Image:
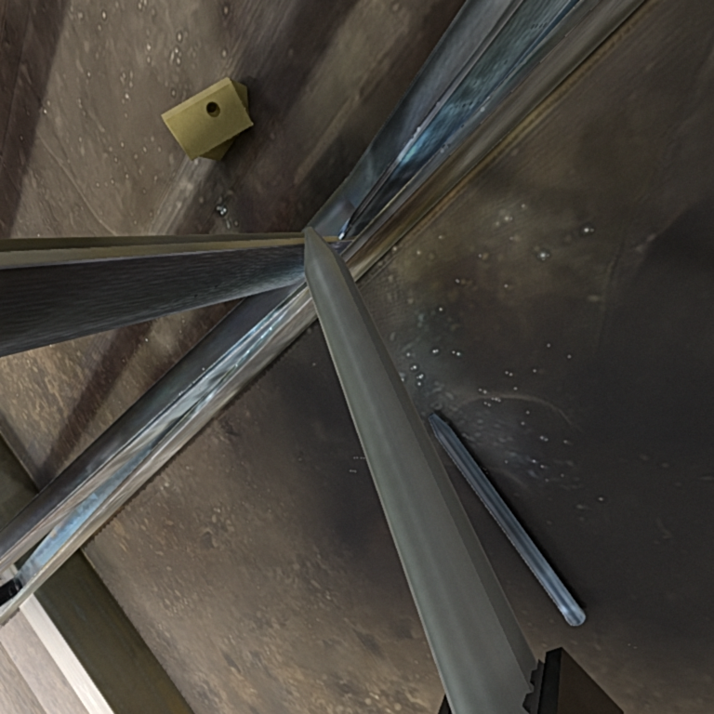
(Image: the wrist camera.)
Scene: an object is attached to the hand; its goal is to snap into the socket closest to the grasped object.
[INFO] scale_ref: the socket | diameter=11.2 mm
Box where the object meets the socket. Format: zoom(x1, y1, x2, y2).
zoom(160, 80, 390, 310)
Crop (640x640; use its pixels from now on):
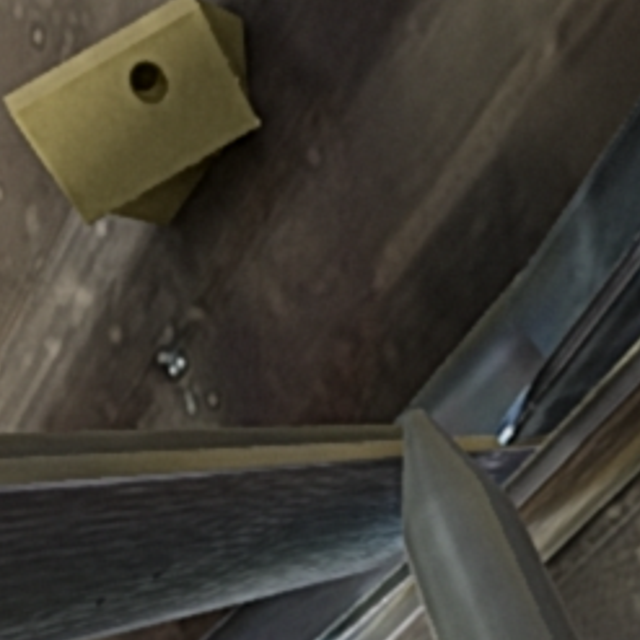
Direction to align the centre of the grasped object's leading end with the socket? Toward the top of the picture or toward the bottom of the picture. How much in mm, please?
0 mm
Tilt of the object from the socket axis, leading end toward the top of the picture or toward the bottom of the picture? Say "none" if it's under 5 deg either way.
none
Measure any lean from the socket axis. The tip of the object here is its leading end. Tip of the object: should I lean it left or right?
Left.
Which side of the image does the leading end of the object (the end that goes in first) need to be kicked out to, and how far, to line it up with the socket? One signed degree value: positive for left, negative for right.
9°
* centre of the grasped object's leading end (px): (415, 418)
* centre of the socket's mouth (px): (148, 82)
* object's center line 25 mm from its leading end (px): (448, 498)
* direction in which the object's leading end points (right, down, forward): [-0.29, -0.72, 0.64]
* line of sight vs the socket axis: 15 deg
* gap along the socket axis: 221 mm
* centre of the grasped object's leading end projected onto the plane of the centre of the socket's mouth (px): (150, 83)
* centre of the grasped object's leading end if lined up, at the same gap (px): (413, 416)
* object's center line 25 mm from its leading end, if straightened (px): (473, 490)
